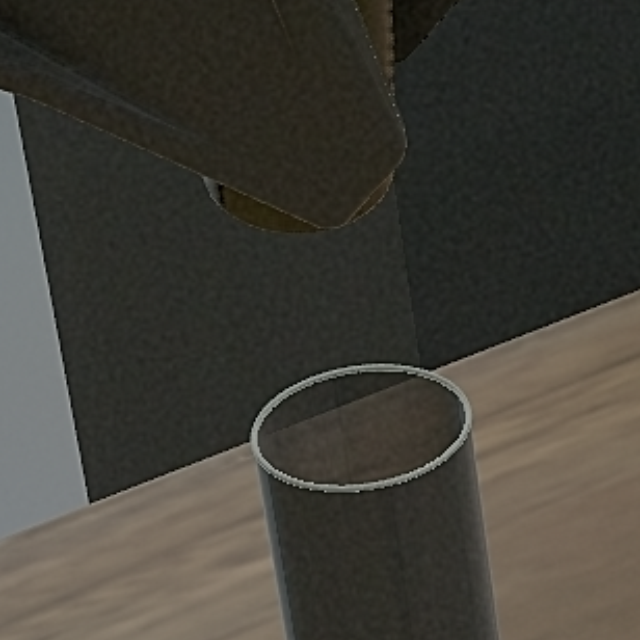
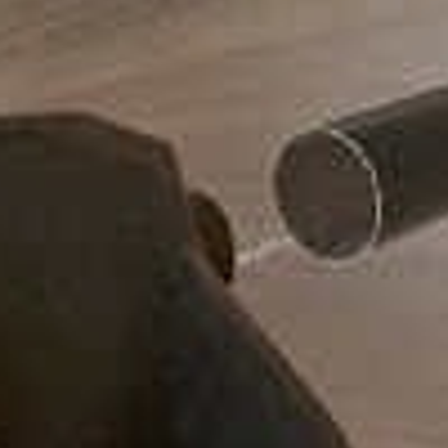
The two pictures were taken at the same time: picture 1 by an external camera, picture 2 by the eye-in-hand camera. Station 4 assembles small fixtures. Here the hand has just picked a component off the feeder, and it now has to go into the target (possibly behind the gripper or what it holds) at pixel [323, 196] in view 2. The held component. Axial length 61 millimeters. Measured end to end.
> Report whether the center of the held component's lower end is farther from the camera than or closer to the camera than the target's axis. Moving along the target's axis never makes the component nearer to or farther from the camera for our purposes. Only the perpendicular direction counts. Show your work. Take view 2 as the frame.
View 2: leading end at [192, 255], target at [323, 196]
View 1: leading end at [298, 170], target at [360, 425]
Let g be the gap along the axis, d the offset away from view 2's camera, and s the offset downward in view 2
s ≈ 1.0 mm
In view 2 it looks 16.6 mm out along the axis: 0.69 g + 0.72 d = 16.6
In view 1 it looks -1.9 mm across the axis (right is positive): 0.82 d - 0.57 s = -1.9
Solving: g = 25.8 mm, d = -1.6 mm
So: Closer
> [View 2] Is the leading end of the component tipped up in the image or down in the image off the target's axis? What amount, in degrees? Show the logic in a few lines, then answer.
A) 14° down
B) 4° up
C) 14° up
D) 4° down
Leading end at [192, 255]
10 mm back along its center line: [124, 258]
If it were straight, that would be at [127, 280]
The difference has a component of 21.2 px up in the image
At about 8.84 px/mm, that's 21.2 / 8.84 = 2.4 mm
Its rear end leans asin(2.4 / 10) = 14° that way, so its leading end points down in the image
So: A
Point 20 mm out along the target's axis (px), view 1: [330, 225]
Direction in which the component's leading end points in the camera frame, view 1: [0.00, 0.68, 0.73]
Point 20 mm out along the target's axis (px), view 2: [215, 237]
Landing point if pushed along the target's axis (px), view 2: [334, 200]
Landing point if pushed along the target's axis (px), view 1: [338, 429]
